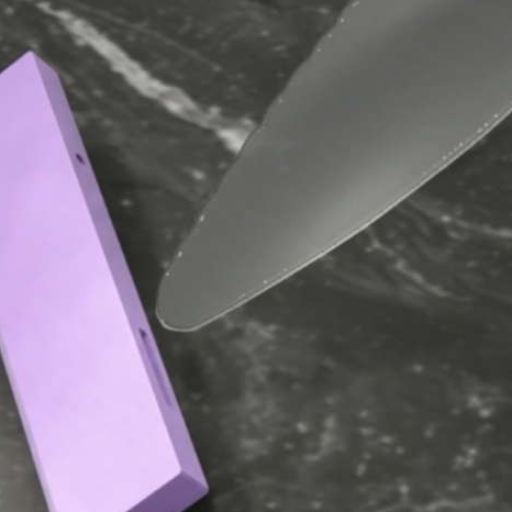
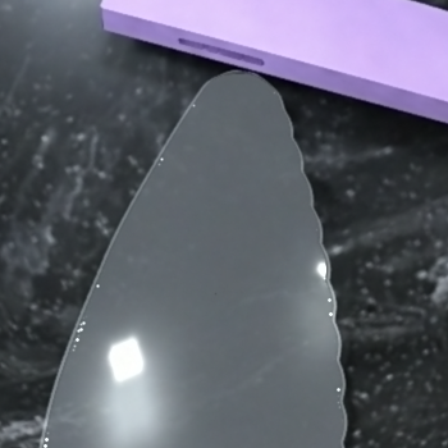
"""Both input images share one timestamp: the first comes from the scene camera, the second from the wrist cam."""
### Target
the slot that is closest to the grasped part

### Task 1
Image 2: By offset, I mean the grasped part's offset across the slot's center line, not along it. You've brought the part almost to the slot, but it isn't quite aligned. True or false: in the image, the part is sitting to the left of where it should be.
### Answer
False
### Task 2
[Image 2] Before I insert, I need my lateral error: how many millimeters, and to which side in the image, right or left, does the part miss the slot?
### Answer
7.3 mm, right
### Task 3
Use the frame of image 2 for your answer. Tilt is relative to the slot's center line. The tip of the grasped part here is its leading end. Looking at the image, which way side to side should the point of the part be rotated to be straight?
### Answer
Right
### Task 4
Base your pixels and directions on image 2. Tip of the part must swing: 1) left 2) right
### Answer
2
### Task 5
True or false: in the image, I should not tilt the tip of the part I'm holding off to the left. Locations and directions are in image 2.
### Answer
True
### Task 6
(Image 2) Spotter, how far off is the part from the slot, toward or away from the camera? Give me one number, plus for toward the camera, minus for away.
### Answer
+4.1 mm
